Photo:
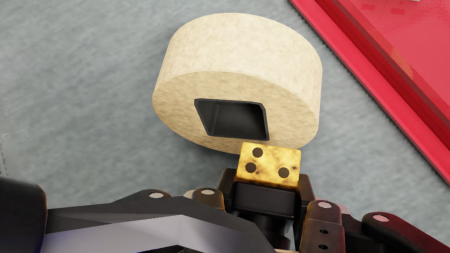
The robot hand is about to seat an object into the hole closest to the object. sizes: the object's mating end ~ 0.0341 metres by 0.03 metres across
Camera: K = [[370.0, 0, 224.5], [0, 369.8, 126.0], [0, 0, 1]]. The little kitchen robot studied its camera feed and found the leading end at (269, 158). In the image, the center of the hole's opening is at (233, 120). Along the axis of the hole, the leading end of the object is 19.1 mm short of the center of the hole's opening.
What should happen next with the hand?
Turn the object 7° counterclockwise, as seen from its back end. Move the object 22 mm left. Then guide it straight in.
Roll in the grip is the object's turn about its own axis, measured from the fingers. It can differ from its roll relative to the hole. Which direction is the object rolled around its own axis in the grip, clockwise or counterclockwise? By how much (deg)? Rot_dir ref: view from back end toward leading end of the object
0°
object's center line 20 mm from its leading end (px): (264, 196)
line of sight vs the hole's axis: 62°
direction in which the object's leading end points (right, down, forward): [0.18, -0.87, 0.46]
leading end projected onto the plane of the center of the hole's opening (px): (274, 126)
